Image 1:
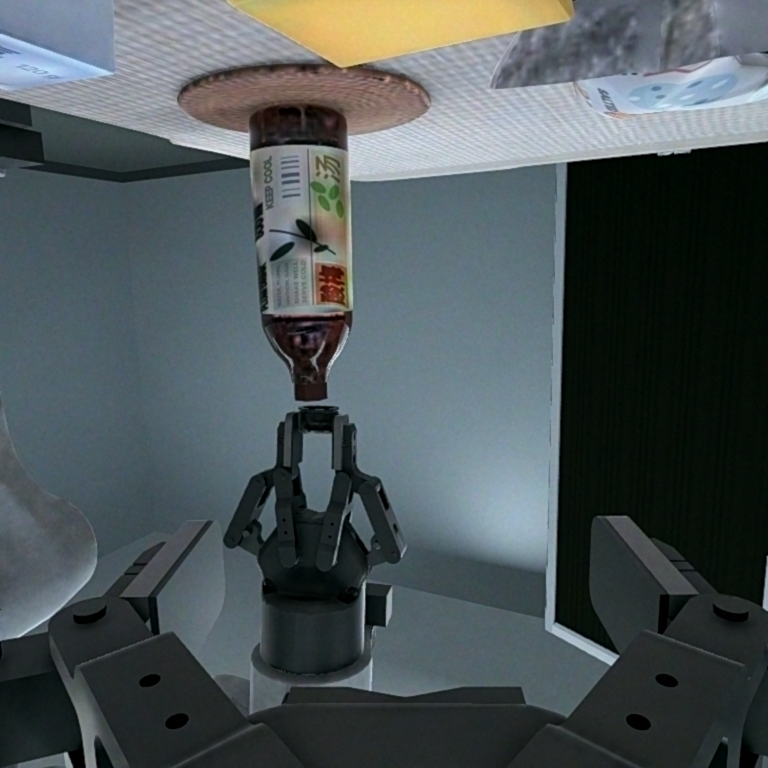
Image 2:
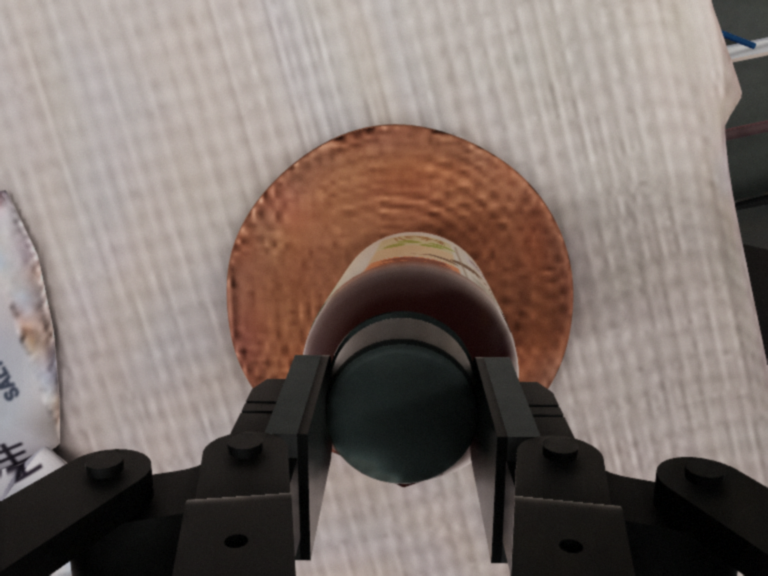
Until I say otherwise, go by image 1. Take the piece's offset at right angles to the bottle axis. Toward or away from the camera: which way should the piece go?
Toward the camera
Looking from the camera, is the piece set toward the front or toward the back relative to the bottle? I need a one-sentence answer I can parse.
It is set toward the back.
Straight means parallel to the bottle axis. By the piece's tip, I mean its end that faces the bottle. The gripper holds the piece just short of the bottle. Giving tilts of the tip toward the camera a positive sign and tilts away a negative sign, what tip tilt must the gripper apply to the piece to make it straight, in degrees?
+6°
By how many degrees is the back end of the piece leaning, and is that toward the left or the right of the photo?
3°, toward the left.
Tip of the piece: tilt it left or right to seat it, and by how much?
Left by 3°
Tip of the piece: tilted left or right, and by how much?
Right by 3°
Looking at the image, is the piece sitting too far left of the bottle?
No
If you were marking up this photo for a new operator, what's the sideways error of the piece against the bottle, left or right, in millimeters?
Right, 5.1 mm
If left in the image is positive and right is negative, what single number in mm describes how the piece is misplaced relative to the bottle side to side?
-5.1 mm
